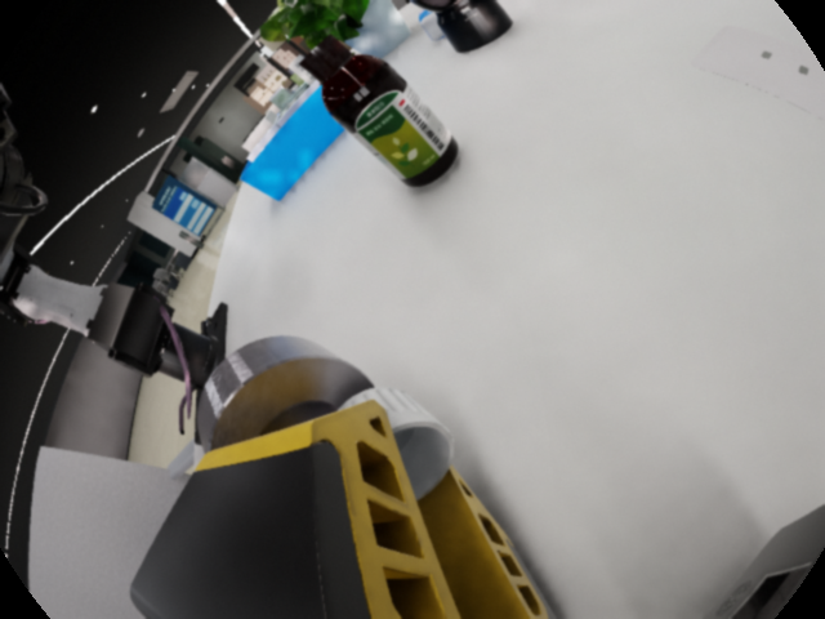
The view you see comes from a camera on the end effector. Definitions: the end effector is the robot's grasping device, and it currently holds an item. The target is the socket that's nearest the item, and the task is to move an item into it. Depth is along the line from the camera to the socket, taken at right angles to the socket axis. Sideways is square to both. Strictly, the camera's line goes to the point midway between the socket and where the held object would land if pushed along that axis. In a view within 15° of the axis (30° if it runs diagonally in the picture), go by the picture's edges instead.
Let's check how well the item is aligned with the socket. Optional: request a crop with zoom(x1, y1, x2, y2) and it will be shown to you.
zoom(140, 300, 440, 600)
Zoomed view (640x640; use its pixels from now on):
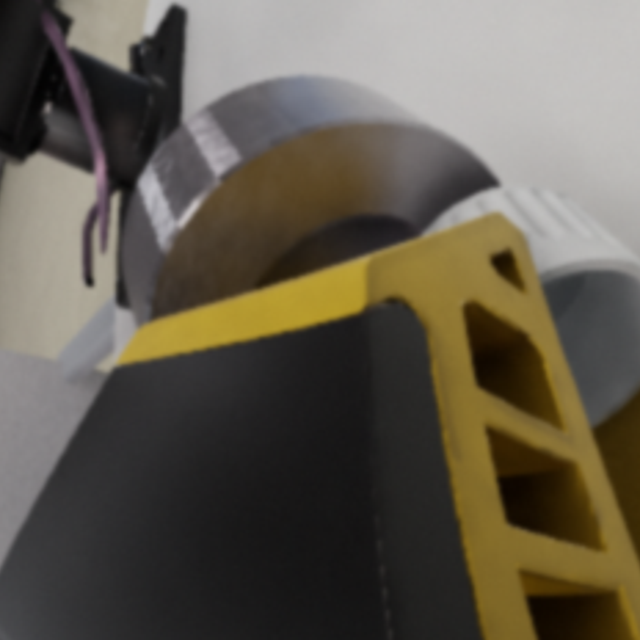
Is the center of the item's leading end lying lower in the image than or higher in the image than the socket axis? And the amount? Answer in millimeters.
higher, 18.2 mm
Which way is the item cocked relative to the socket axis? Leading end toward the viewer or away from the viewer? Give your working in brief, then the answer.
If it were straight, the item would be seen about 47° from end-on
It's seen about 41° from end-on
Its rear end leans 47 - 41 = 6° toward the viewer, so its leading end points away from the viewer
=> away
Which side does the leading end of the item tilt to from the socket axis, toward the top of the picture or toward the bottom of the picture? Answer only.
up
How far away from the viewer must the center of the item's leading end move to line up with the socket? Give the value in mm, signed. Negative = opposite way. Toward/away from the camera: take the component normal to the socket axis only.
-9.6
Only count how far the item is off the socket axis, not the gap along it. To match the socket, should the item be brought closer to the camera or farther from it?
Closer
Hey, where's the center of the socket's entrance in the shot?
(354,319)
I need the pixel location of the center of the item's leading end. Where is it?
(499,272)
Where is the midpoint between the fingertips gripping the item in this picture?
(541,290)
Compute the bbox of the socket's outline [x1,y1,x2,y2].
[243, 214, 453, 411]
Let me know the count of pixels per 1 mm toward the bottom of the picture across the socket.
7.4
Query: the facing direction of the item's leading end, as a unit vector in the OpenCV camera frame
[-0.47, -0.25, 0.85]
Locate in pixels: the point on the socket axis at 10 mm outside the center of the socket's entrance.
(390,360)
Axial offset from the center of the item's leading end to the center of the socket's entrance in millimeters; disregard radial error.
4.1 mm
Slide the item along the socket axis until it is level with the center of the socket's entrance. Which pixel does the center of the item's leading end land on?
(483,260)
